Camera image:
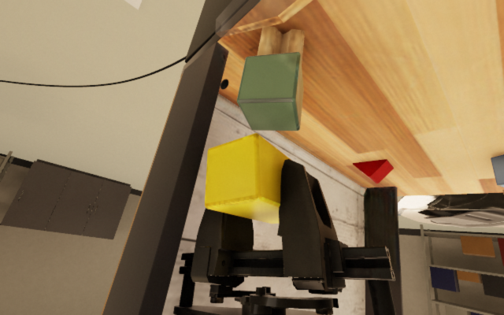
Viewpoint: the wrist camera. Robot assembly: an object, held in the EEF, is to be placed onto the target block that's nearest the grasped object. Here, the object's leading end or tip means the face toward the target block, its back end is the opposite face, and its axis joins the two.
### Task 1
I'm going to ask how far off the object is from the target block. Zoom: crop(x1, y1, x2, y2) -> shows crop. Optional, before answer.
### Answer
crop(170, 30, 380, 240)
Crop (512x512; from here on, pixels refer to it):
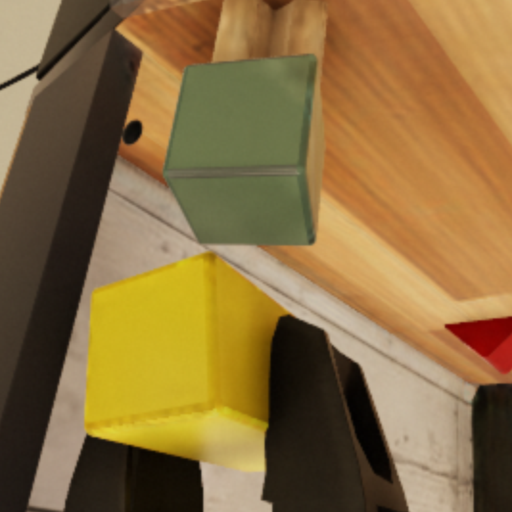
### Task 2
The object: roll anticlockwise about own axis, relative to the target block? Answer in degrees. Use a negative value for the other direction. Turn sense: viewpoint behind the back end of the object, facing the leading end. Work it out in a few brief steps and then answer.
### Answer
Across its leading end, its midline runs from (178, 333) to (287, 306)
Matched to the target block, that would run from (169, 327) to (293, 314)
So it's rolled about 19° anticlockwise
=> 19
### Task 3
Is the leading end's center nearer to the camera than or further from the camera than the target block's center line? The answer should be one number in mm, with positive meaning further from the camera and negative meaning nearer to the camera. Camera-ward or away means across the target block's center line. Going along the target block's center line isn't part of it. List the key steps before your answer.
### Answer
Leading end at (229, 320), target block at (242, 214)
Gap along the axis ≈ 20.2 mm
Pushed straight on, it lands at (241, 241)
Its miss has a component of 27.3 px further from the camera
Scale that way ≈ 2.22 px/mm
Offset = 27.3 / 2.22 = 12.3 mm
=> 12.3
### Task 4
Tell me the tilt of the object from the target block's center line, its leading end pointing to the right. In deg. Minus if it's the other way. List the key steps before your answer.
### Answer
Leading end at (229, 320)
20 mm back along its center line: (233, 408)
If it were straight, that would be at (217, 408)
The difference has a component of 16.0 px to the right
At about 4.77 px/mm, that's 16.0 / 4.77 = 3.4 mm
Its back end leans asin(3.4 / 20) = 10° that way, so its leading end points to the left
=> -10
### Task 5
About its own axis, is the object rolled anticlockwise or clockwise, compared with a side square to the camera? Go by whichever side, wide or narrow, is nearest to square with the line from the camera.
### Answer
Anticlockwise
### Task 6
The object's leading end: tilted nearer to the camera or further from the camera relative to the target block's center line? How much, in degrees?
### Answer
3 deg further
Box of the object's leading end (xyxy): [88, 245, 338, 367]
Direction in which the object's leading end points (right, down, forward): [-0.01, -0.91, 0.41]
